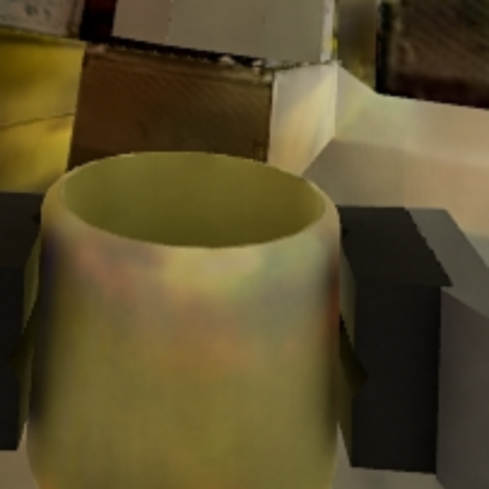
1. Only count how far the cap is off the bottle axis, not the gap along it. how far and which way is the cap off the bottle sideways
1 mm left
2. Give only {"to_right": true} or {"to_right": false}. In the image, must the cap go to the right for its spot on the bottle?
{"to_right": true}
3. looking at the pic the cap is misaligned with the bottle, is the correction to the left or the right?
to the right
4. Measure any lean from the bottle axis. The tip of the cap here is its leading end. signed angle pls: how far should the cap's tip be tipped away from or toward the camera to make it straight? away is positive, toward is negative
+6°
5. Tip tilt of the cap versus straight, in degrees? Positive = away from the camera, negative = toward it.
-6°
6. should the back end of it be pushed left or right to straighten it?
left
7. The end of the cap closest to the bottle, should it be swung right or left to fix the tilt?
It should be swung right.
